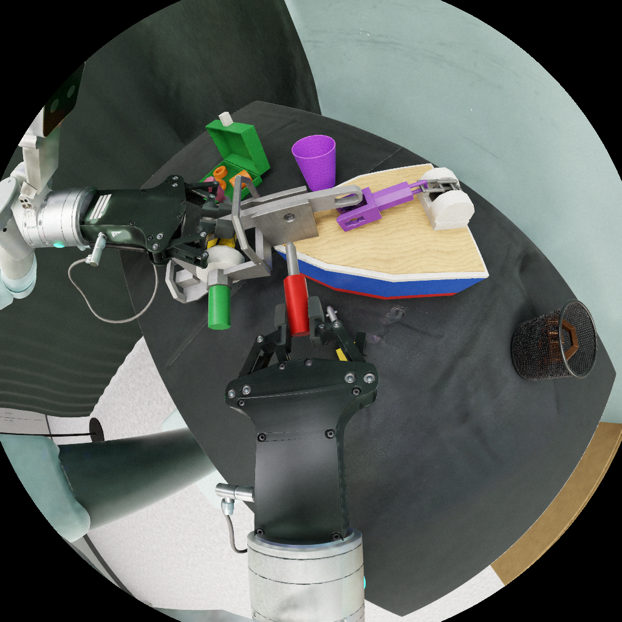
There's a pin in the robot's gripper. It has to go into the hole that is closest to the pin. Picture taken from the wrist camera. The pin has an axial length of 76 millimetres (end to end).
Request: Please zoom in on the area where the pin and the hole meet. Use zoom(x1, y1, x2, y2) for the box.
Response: zoom(220, 200, 320, 300)
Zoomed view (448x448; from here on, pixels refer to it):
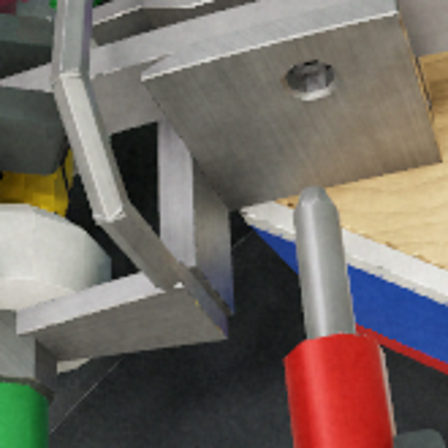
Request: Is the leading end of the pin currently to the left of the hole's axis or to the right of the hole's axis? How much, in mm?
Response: Left, 2 mm
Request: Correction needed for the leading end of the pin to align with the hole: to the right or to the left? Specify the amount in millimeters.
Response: Right, 2 mm
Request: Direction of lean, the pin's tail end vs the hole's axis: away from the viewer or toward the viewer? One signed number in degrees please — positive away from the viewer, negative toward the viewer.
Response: 1
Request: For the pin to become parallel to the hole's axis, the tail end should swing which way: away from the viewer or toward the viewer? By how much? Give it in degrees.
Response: Toward, 1 deg
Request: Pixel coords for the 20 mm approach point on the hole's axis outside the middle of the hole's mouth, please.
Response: (319, 161)
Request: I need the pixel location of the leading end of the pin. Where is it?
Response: (313, 191)
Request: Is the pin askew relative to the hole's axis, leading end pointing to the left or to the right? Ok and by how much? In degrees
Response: Left, 1 deg
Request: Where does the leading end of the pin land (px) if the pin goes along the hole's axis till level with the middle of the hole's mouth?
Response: (303, 88)
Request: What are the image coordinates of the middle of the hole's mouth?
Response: (311, 80)
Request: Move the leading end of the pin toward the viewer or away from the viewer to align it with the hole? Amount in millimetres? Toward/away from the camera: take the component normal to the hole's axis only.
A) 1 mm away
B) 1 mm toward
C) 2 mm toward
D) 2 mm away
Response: C
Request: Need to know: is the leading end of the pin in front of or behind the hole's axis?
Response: Behind
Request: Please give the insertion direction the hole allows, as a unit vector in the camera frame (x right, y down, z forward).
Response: [-0.12, -0.95, 0.29]
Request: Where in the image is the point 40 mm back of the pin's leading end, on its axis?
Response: (338, 390)
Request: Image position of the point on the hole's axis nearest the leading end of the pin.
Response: (321, 183)
